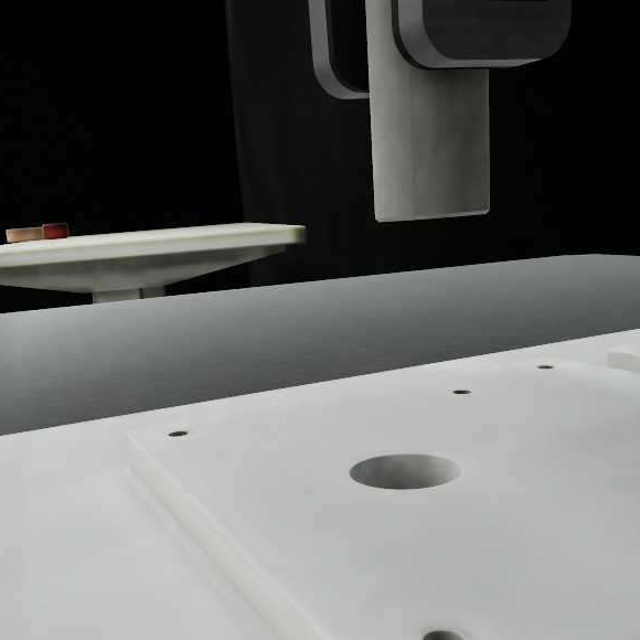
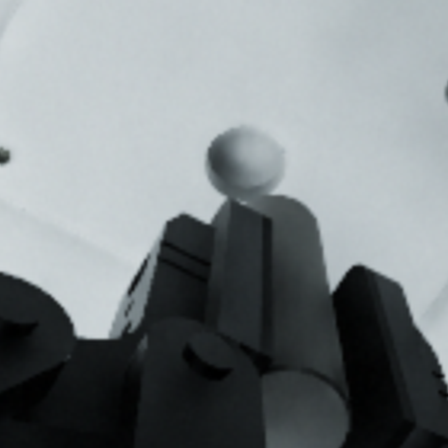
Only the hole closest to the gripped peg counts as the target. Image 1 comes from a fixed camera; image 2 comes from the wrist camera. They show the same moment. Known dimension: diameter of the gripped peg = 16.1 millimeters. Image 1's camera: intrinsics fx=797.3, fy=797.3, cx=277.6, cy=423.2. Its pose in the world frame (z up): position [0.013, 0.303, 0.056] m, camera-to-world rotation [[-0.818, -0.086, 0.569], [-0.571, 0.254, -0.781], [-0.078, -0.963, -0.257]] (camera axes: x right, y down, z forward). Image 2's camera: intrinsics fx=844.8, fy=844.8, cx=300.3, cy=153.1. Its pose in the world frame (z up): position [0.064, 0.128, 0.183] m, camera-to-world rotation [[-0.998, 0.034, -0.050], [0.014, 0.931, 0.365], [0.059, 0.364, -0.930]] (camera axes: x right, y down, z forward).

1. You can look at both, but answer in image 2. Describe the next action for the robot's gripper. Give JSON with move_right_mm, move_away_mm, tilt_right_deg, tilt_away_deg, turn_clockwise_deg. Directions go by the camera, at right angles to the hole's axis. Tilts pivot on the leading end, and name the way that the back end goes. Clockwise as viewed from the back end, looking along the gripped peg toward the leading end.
{"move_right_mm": -4.7, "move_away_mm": 2.1, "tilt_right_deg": 0, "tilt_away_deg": 0, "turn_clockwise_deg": 0}
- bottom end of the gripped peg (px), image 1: (431, 217)
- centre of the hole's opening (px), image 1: (405, 469)
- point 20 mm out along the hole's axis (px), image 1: (400, 343)
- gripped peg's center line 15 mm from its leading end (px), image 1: (428, 106)
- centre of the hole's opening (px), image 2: (246, 164)
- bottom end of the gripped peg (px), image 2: (273, 236)
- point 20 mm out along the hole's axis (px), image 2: (245, 203)
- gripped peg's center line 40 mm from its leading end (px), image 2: (281, 377)
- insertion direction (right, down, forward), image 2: [-0.06, -0.36, 0.93]
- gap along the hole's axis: 38 mm
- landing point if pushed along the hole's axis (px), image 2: (268, 155)
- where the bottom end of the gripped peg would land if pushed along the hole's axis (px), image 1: (438, 469)

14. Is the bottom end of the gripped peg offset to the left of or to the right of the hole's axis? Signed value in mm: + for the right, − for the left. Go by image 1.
5
